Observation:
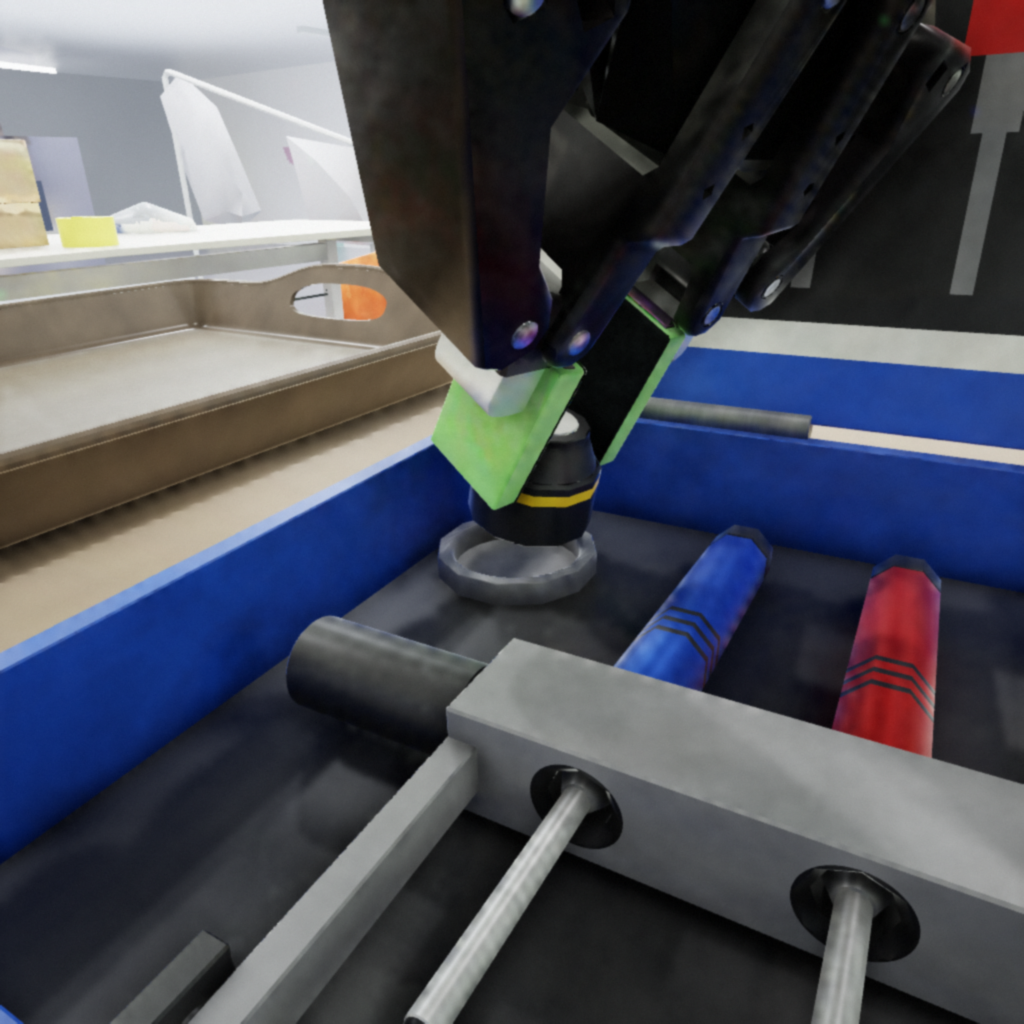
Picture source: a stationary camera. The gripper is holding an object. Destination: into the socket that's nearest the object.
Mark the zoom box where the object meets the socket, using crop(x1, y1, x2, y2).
crop(440, 390, 700, 650)
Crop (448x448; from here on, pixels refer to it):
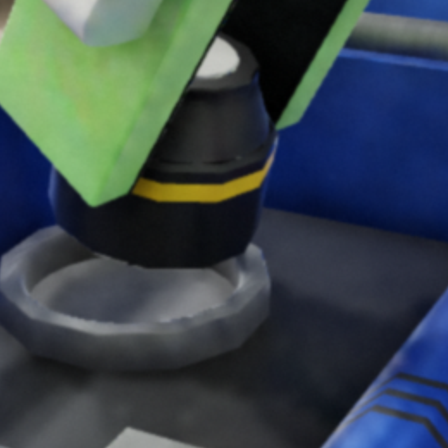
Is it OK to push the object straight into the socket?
Not yet. Tilt the object's upper end 9° to the left and 8° further from the camera, pivoting on its lower end. Shift the object 3.0 mm to the left and 3.1 mm further from the camera. Then slide it straight in.
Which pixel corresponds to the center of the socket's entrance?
[132, 267]
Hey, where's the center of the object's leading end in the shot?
[152, 214]
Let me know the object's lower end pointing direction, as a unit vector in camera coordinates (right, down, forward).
[-0.13, 0.84, 0.53]
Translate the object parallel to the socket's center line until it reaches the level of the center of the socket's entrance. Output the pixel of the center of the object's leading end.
[153, 277]
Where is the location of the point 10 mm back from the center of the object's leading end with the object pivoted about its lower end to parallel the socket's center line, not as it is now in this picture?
[151, 146]
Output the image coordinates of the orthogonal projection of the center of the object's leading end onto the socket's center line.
[130, 205]
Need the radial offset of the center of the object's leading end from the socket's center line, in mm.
4.3
